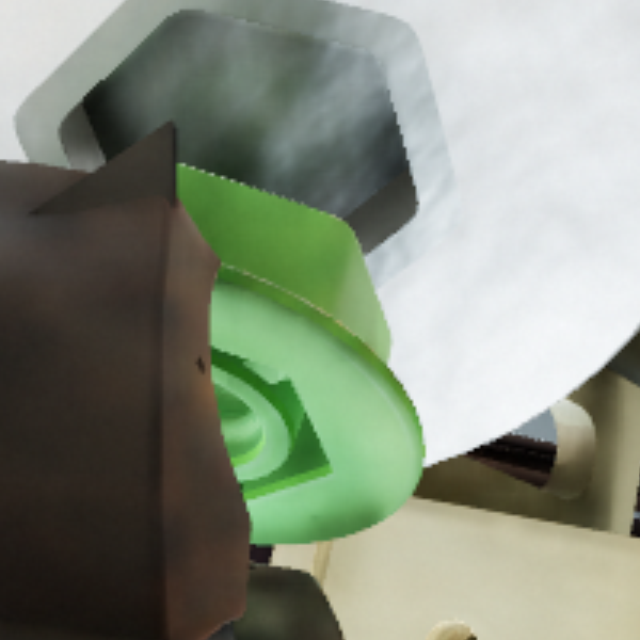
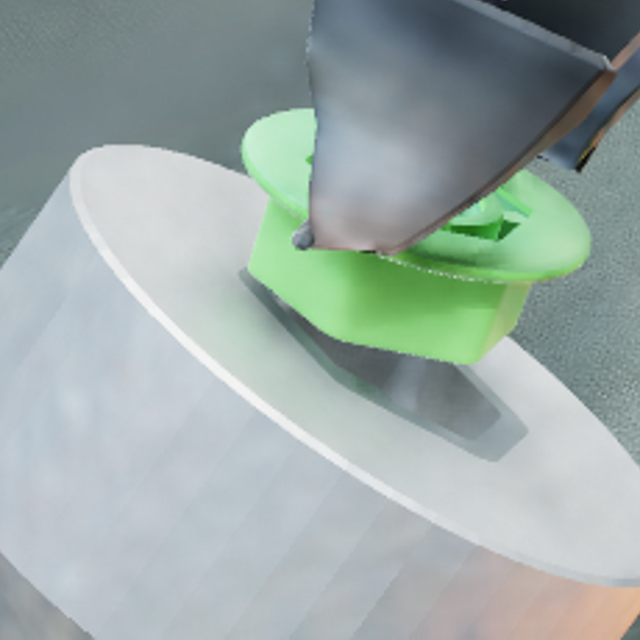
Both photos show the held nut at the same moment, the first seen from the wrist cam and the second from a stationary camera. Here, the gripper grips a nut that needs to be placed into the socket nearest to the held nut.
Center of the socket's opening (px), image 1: (239, 170)
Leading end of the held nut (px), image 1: (221, 282)
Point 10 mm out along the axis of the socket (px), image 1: (229, 249)
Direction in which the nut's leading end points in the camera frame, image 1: [0.26, -0.73, 0.63]
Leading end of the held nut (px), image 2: (383, 298)
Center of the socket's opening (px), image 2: (387, 353)
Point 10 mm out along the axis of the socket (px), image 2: (444, 274)
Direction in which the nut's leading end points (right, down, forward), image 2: [-0.35, 0.90, 0.27]
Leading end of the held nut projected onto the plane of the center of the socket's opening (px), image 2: (349, 346)
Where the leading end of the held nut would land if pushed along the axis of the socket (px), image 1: (227, 236)

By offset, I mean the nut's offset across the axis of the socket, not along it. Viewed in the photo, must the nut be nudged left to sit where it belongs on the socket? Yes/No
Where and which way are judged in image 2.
No

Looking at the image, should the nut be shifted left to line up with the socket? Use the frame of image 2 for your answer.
No

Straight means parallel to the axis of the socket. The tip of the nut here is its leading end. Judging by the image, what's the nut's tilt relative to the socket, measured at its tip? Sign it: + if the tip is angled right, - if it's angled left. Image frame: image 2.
15°

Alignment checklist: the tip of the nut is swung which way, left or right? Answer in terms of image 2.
right

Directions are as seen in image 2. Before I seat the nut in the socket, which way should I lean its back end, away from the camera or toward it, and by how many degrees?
Away from the camera, by 8 degrees.

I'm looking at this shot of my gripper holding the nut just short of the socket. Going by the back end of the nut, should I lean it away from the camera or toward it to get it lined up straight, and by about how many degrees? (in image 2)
Away from the camera, 8°

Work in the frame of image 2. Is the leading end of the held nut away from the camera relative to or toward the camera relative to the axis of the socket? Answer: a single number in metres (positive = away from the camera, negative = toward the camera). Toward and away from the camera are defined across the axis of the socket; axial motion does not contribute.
-0.005

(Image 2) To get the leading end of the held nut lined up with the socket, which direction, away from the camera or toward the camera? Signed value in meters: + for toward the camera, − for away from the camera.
-0.005

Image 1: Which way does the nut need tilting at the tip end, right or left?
Left

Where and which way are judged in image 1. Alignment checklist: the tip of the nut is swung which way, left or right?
right
